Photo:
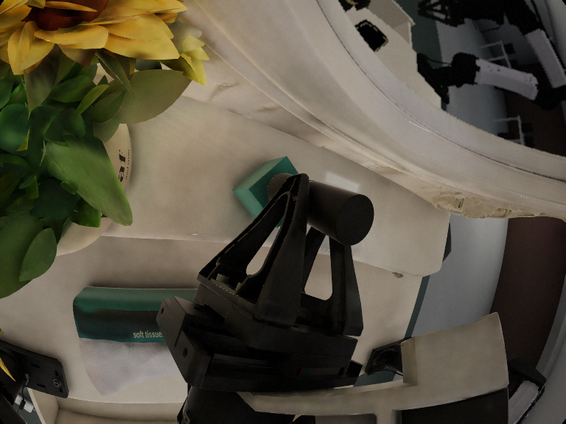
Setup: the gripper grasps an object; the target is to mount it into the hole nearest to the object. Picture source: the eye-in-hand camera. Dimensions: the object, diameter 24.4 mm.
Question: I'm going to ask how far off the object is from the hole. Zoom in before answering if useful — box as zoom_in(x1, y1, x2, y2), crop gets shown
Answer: zoom_in(180, 90, 380, 290)
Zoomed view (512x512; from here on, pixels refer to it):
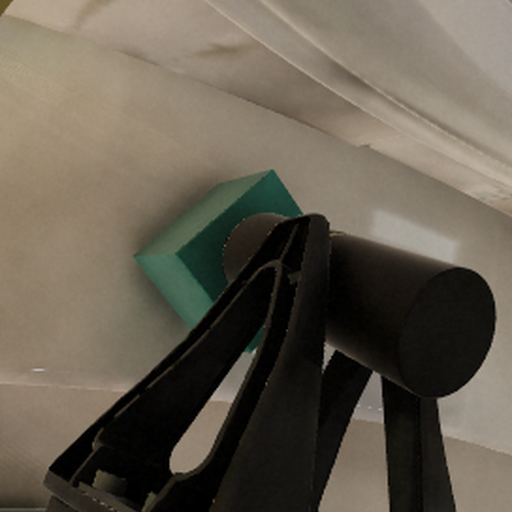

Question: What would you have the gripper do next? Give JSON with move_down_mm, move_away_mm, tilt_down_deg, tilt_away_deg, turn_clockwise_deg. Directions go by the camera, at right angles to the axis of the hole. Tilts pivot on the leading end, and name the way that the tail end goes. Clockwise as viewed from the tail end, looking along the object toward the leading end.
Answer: {"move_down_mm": 1.0, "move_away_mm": 5.6, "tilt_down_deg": -11, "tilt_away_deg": 2, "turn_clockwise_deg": 0}
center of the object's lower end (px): (262, 256)
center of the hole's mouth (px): (260, 260)
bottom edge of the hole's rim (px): (260, 302)
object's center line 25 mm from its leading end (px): (309, 275)
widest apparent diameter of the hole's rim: 85 px
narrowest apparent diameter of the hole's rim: 74 px
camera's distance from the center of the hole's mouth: 18.2 cm
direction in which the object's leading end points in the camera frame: [-0.45, -0.26, 0.85]
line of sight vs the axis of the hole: 29°
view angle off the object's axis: 29°
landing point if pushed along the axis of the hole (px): (243, 256)
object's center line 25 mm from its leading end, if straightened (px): (313, 255)
